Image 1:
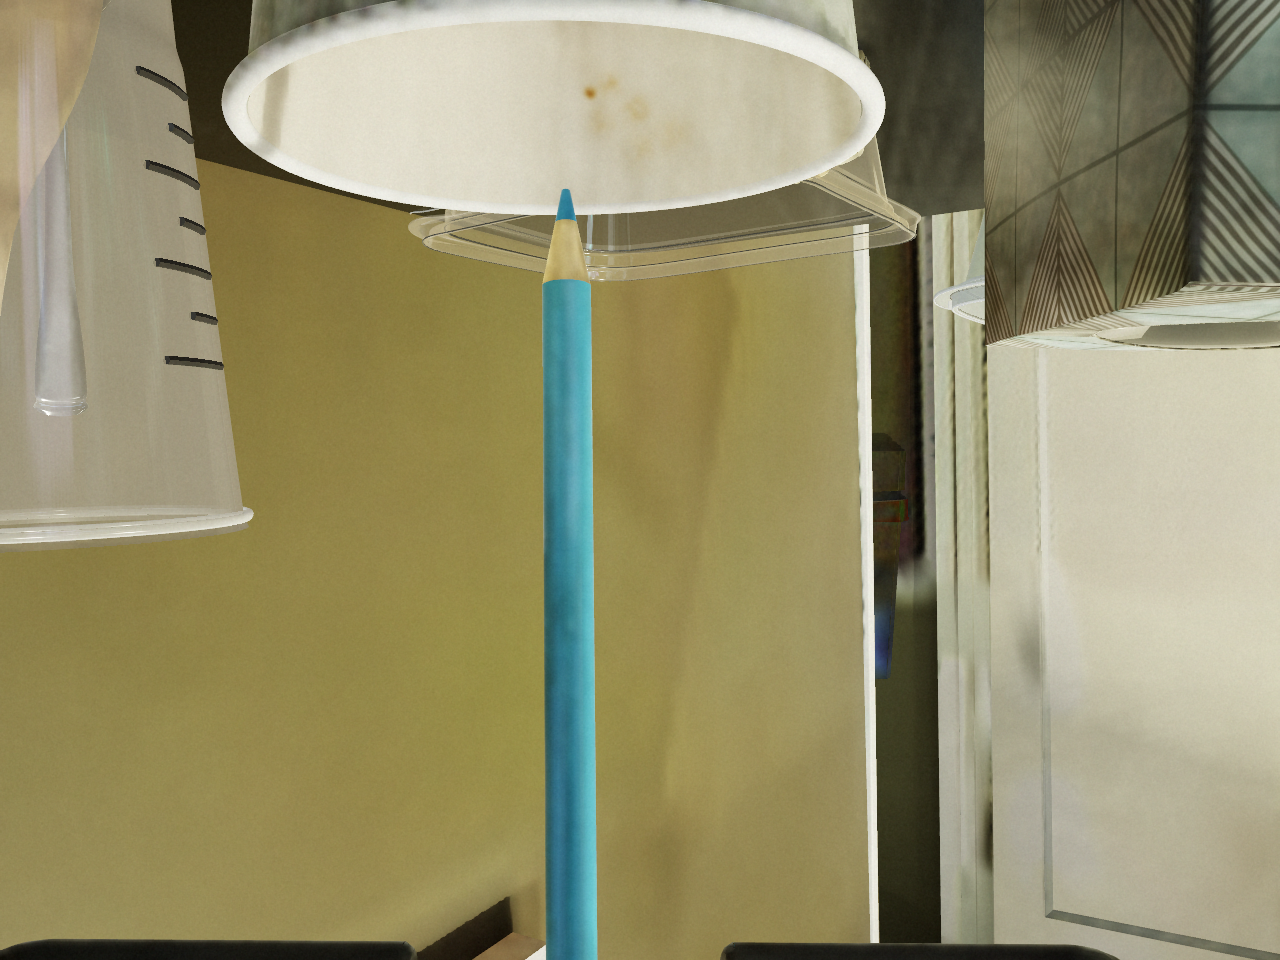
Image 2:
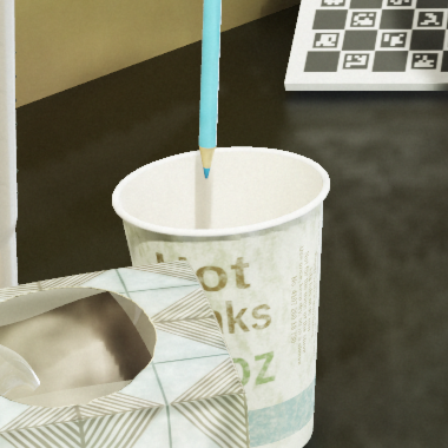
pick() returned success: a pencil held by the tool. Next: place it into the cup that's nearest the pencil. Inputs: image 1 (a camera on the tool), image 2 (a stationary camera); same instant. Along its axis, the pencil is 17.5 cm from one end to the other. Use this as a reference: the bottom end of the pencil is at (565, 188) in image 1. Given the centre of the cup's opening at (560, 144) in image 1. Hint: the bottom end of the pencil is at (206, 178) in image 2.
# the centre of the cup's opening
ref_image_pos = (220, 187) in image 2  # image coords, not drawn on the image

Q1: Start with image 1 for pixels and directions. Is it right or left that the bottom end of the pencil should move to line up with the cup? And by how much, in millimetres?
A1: left, 1 mm

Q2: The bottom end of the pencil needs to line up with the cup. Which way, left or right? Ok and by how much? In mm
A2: left, 1 mm

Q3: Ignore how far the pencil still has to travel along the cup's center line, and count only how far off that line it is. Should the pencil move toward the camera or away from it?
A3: toward

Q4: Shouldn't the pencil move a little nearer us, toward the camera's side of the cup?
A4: Yes

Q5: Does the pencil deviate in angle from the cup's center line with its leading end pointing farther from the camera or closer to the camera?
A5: farther

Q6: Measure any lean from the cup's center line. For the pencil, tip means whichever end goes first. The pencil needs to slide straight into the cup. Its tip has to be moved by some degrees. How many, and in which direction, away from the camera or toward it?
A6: 7 degrees, toward the camera.
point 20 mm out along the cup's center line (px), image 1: (563, 287)
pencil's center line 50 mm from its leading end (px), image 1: (568, 529)
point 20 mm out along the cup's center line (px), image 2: (216, 141)
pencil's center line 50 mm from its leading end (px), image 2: (210, 62)
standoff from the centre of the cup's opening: 5 mm
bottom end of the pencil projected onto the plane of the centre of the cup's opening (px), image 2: (207, 189)
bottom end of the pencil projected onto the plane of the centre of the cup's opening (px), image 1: (565, 156)
